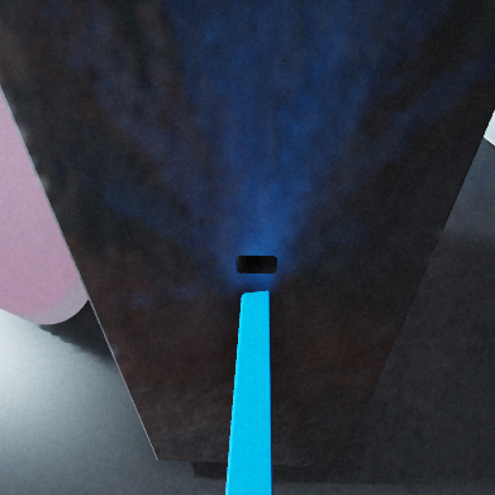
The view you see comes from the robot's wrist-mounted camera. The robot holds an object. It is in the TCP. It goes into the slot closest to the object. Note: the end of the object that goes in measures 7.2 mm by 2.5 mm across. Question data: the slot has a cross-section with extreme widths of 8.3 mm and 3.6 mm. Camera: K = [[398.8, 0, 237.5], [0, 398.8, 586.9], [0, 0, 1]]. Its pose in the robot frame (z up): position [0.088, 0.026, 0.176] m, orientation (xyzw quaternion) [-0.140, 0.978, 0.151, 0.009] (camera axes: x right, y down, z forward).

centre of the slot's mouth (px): (256, 264)
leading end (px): (256, 294)
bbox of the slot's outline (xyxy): [235, 255, 277, 273]
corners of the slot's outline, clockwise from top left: (235, 255), (277, 255), (276, 273), (236, 273)
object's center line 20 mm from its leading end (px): (253, 380)
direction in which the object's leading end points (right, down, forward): [0.04, -0.99, 0.13]
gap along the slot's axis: 2 mm
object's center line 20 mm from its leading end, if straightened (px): (251, 374)
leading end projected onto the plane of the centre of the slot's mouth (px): (256, 288)
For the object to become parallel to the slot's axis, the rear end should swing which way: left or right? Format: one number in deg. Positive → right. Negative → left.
-1.5
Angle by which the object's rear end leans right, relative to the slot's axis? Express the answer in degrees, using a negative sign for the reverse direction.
1.5
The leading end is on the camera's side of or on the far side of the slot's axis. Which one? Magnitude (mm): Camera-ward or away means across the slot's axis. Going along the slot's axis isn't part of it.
5 mm to the far side
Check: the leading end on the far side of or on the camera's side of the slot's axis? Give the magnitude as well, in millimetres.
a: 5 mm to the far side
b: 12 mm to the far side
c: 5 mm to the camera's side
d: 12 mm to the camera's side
a
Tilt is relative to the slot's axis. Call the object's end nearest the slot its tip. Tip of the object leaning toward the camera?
Yes
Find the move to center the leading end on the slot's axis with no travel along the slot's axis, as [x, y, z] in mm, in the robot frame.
[0.7, -2.4, 4.4]
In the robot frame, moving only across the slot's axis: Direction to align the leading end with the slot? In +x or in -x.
+x
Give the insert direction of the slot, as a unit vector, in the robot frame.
[0.20, -0.84, -0.50]
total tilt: 5.2°
